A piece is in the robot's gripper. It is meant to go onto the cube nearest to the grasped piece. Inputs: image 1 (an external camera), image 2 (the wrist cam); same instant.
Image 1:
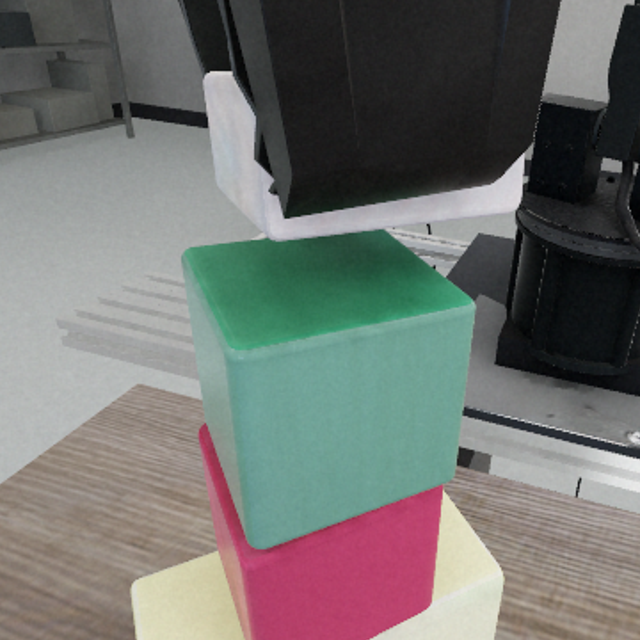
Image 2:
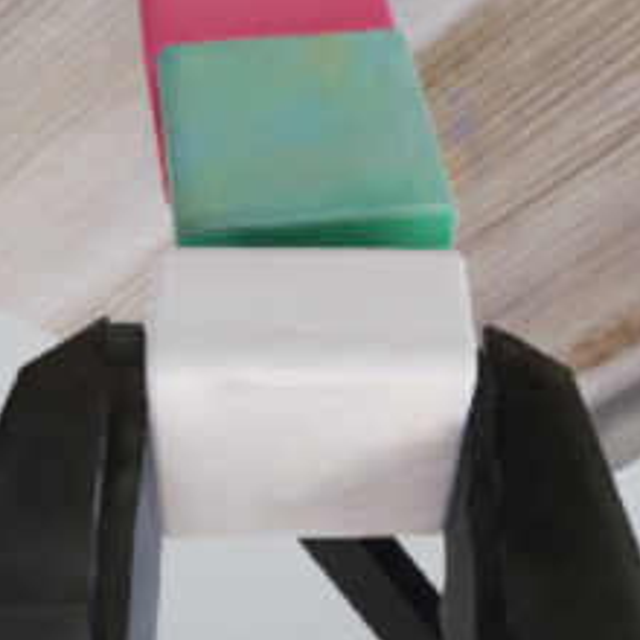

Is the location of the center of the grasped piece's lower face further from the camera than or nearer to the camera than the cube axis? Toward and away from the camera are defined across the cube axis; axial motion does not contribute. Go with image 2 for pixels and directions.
nearer
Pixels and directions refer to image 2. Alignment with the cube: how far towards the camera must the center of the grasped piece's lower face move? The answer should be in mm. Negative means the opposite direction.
-6
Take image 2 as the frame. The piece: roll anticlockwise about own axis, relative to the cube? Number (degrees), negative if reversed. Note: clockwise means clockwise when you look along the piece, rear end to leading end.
-1
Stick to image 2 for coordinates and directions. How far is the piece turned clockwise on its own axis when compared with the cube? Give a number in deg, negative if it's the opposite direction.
1
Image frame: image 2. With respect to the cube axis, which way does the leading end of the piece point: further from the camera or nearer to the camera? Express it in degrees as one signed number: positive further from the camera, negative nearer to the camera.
0
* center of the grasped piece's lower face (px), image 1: (360, 202)
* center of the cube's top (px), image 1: (322, 272)
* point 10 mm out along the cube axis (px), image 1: (320, 195)
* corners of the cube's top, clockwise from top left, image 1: (176, 245), (381, 222), (484, 302), (225, 355)
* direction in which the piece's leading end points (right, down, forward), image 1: [-0.02, 0.92, 0.39]
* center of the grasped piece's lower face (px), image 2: (305, 336)
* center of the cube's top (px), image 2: (318, 310)
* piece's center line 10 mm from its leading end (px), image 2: (306, 419)
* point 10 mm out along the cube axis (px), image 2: (331, 385)
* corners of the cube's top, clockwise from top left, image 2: (174, 233), (462, 208), (439, 374), (190, 401)
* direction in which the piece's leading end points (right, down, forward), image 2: [-0.06, -0.74, 0.66]
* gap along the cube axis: 8 mm
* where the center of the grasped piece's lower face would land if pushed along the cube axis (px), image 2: (296, 277)
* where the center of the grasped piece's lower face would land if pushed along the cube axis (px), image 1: (360, 258)
